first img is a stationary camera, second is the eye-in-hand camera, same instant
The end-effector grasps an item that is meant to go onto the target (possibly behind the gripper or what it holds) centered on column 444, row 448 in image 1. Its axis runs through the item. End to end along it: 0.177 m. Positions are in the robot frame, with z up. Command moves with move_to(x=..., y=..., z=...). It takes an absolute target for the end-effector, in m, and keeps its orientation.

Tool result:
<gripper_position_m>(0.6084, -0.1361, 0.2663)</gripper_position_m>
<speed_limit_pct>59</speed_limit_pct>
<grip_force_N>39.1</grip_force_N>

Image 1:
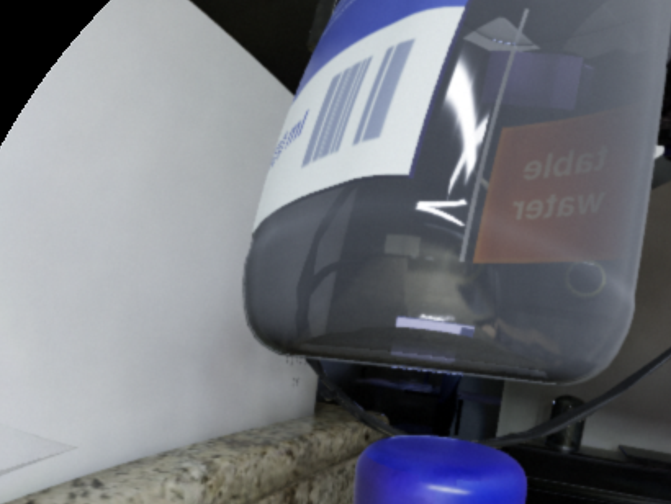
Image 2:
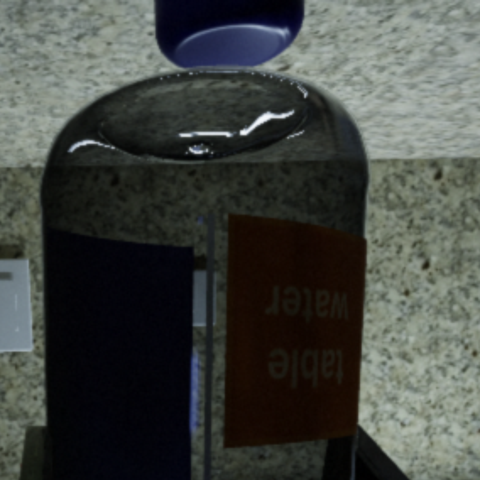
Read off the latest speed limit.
59%
